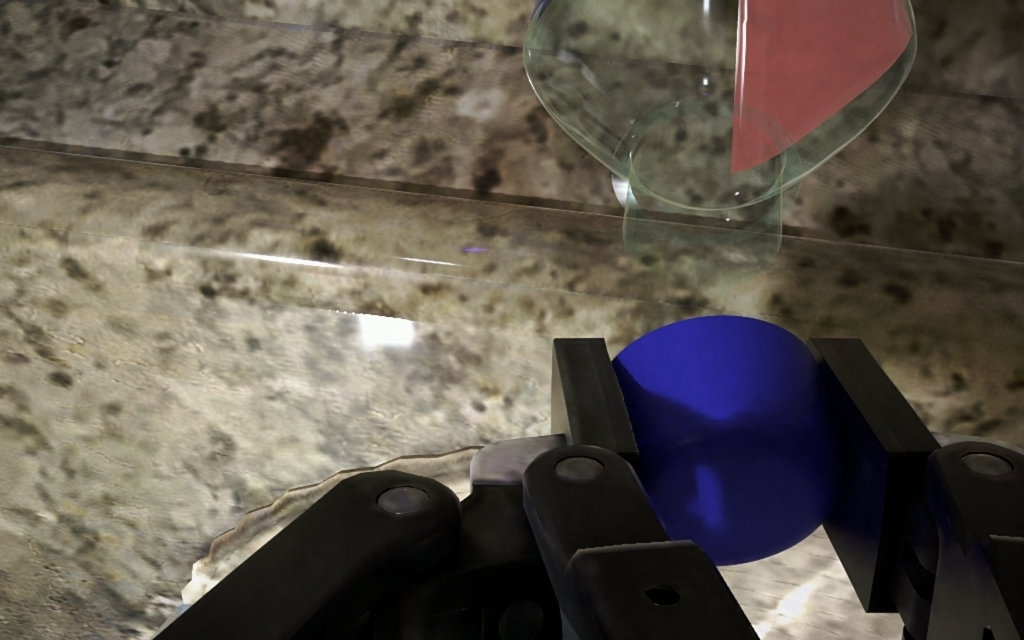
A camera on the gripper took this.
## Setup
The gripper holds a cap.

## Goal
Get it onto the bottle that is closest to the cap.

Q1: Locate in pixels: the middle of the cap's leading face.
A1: [706, 394]

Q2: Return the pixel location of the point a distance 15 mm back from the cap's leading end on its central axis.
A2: [723, 479]

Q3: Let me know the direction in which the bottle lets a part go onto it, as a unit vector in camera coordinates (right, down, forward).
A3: [0.15, -0.75, 0.65]

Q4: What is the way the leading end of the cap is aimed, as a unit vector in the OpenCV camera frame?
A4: [-0.03, -0.69, 0.72]

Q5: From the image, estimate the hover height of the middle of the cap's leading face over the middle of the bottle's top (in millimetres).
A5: 35

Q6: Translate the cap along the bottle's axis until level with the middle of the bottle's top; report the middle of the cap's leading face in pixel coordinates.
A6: [716, 218]

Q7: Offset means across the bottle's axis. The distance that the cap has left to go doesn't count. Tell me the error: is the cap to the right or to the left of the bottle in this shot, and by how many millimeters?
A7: To the right, 2 millimeters

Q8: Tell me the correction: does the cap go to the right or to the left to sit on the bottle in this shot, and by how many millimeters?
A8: To the left, 2 millimeters

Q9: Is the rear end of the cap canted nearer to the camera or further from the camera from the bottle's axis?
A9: nearer

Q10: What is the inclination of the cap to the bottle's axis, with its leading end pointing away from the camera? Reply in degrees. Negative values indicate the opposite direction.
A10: 4

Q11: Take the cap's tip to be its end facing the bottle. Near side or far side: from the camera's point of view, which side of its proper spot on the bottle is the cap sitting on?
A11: Near side

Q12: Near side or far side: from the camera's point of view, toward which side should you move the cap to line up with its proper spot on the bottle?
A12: Far side

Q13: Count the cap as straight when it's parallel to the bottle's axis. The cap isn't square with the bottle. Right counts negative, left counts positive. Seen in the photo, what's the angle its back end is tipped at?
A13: -10°

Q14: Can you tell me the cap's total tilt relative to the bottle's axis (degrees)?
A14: 11
